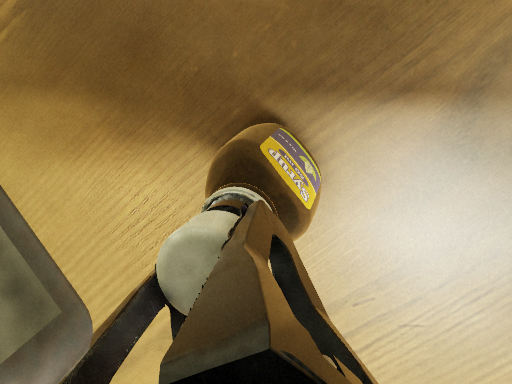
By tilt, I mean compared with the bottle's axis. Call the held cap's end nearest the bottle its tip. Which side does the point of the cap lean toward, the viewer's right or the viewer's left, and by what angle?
The viewer's right, 3°
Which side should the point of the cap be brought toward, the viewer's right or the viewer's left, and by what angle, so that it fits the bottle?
The viewer's left, 3°
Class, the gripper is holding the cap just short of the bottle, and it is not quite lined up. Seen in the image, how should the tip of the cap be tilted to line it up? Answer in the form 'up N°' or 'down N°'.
up 4°
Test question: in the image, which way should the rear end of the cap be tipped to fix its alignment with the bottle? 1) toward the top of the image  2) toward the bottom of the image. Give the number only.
2
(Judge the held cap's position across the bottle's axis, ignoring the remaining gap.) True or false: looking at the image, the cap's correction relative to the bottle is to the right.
False
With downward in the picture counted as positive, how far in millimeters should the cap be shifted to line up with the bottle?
+3 mm
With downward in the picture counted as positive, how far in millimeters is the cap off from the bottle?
-3 mm
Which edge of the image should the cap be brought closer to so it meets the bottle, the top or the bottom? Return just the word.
bottom
